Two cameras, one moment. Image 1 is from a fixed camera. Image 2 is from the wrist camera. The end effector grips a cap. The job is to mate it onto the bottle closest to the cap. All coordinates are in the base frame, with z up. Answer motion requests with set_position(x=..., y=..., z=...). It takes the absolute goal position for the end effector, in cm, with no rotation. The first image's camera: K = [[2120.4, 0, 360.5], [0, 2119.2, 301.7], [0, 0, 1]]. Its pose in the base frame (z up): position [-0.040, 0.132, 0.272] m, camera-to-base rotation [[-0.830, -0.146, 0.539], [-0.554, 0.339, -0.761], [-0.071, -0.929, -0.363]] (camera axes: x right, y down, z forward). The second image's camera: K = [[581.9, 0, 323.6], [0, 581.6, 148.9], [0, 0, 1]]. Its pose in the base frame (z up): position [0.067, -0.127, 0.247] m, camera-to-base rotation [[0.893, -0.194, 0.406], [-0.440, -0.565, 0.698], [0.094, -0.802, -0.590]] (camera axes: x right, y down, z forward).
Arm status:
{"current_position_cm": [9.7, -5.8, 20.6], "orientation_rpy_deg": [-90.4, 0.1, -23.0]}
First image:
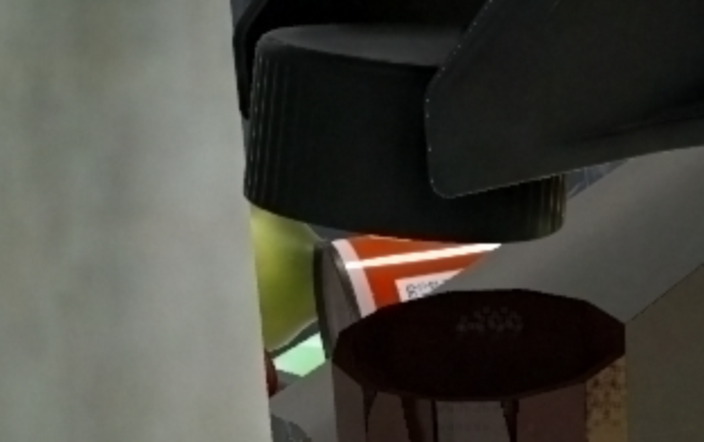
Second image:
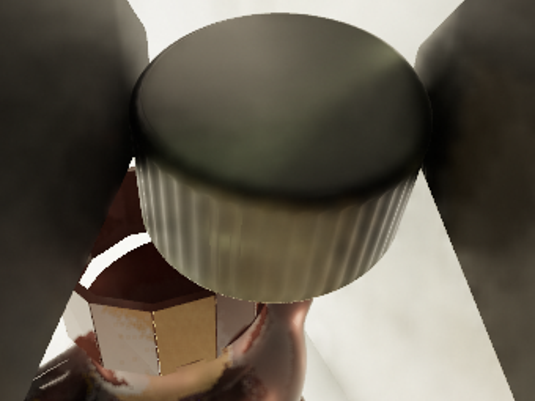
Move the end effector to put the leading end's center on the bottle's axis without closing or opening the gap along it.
set_position(x=8.1, y=-4.9, z=20.6)
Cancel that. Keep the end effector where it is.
set_position(x=9.7, y=-5.8, z=20.6)
